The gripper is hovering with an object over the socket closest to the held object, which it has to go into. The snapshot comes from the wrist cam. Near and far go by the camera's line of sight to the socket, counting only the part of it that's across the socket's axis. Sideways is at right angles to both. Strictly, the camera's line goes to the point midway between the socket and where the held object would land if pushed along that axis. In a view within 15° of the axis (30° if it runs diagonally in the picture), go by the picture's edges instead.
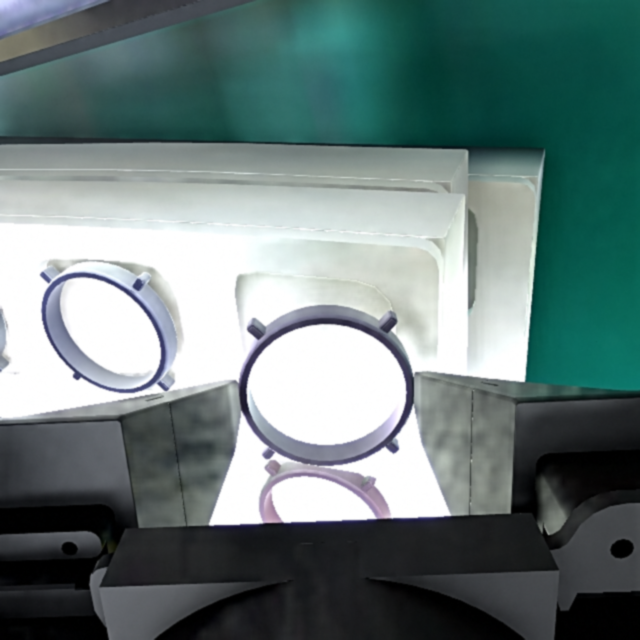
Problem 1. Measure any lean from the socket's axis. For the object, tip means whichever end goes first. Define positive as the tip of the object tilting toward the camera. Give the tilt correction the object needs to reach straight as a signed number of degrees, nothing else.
12.6

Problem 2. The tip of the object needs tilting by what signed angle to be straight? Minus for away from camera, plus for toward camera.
+12.6°

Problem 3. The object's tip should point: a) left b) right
b

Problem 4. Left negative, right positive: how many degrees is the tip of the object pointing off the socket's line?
-13.4°

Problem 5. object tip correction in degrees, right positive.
13.4

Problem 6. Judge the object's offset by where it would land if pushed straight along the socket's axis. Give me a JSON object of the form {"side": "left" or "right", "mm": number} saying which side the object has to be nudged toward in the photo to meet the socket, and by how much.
{"side": "left", "mm": 7}

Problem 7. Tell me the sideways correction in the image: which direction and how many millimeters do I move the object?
Left, 7 mm

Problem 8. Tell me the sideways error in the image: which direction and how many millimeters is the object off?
Right, 7 mm

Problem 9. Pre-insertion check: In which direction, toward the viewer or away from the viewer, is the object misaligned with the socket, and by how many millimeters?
Toward the viewer, 6 mm
